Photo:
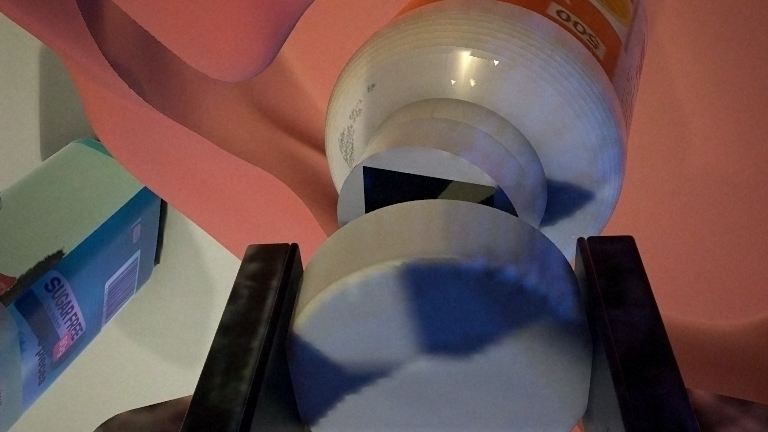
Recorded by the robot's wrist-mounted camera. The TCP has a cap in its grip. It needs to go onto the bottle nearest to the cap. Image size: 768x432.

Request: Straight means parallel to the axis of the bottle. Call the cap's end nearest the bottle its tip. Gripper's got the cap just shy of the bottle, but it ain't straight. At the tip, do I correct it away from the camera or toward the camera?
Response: Toward

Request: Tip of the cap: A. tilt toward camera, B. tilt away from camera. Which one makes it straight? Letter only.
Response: A

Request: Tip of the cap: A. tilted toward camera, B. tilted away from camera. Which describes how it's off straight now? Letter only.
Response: B

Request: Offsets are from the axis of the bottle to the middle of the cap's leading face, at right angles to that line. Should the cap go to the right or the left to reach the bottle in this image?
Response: The left

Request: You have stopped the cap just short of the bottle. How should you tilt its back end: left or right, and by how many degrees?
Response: Left, 15°
